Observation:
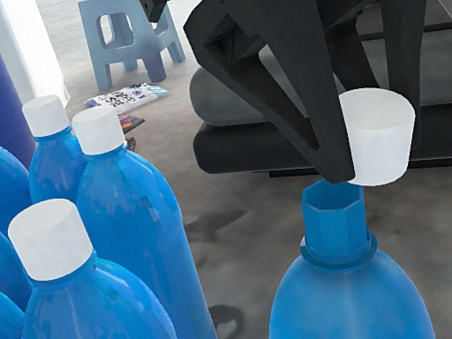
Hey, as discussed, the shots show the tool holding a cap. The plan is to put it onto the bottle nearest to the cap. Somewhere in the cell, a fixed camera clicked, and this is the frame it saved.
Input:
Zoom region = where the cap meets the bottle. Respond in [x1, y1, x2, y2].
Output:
[212, 60, 452, 300]
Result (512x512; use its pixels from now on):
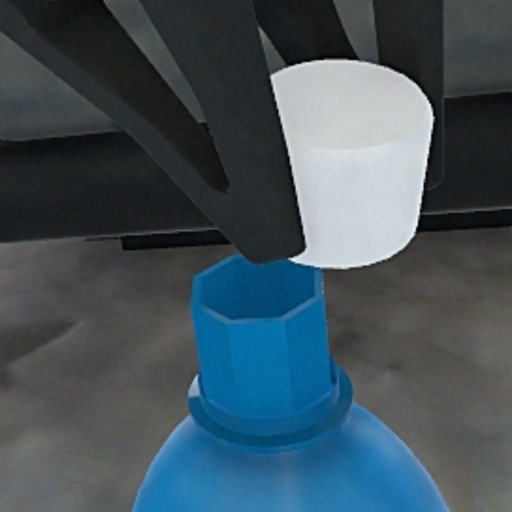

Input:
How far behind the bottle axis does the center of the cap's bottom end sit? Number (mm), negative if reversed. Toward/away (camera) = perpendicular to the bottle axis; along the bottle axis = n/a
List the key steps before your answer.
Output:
Leading end at (328, 213), bottle at (256, 286)
Gap along the axis ≈ 9.5 mm
Pushed straight on, it lands at (332, 257)
Its miss has a component of 22.5 px away from the viewer
Scale that way ≈ 2.84 px/mm
Offset = 22.5 / 2.84 = 7.9 mm
=> +7.9

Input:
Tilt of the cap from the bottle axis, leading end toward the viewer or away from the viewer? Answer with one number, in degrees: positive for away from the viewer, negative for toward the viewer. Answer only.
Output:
+10

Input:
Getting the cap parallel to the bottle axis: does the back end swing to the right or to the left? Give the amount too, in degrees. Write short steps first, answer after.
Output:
Leading end at (328, 213)
20 mm back along its center line: (336, 121)
If it were straight, that would be at (321, 113)
The difference has a component of 13.7 px to the right
At about 6.02 px/mm, that's 13.7 / 6.02 = 2.3 mm
Its back end leans asin(2.3 / 20) = 7° that way, so its leading end points to the left
=> left, 7°

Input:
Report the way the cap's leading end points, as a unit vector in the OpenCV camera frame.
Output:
[0.11, 0.77, 0.62]

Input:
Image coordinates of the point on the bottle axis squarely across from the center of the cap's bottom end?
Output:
(251, 242)

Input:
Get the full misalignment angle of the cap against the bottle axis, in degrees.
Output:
12°
